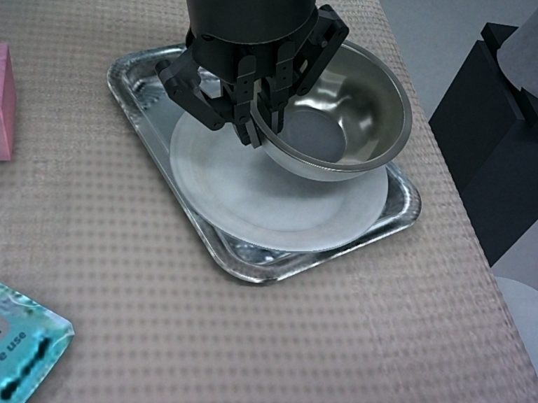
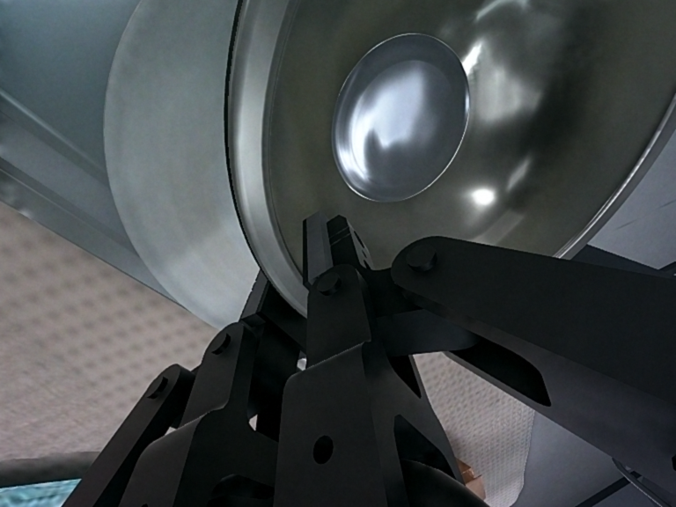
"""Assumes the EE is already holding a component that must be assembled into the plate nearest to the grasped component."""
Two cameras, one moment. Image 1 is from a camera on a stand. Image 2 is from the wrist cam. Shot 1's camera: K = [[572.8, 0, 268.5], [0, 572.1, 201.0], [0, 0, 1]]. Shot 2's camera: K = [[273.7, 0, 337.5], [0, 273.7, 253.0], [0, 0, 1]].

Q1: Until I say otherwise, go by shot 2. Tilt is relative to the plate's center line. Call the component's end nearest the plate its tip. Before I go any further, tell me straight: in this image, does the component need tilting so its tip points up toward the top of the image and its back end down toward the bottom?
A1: No

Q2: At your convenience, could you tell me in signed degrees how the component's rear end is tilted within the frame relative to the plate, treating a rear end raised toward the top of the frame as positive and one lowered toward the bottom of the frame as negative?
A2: -7°
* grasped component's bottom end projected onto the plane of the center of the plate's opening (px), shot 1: (308, 141)

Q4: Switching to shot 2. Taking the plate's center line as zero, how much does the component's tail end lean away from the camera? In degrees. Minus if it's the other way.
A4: +4

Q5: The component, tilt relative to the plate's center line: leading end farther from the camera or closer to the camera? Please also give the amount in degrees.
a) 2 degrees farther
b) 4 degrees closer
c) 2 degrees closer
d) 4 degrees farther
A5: b
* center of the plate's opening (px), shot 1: (282, 158)
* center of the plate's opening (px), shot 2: (351, 194)

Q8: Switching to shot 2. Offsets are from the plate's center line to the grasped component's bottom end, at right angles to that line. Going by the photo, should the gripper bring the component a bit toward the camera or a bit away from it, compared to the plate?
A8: A bit toward the camera, 10.6 mm.
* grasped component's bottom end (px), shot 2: (402, 130)
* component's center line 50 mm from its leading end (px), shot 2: (494, 164)
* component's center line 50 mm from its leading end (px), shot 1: (328, 99)
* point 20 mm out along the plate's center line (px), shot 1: (288, 141)
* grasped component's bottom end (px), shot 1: (310, 137)
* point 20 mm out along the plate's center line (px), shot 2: (368, 205)
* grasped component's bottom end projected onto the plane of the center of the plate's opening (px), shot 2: (395, 129)
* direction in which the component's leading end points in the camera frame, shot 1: [-0.22, 0.49, 0.84]
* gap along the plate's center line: 6.1 mm

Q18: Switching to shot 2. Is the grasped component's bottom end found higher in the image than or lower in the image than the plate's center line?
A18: higher

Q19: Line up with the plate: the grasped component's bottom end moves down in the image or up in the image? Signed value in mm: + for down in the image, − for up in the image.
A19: +31.6
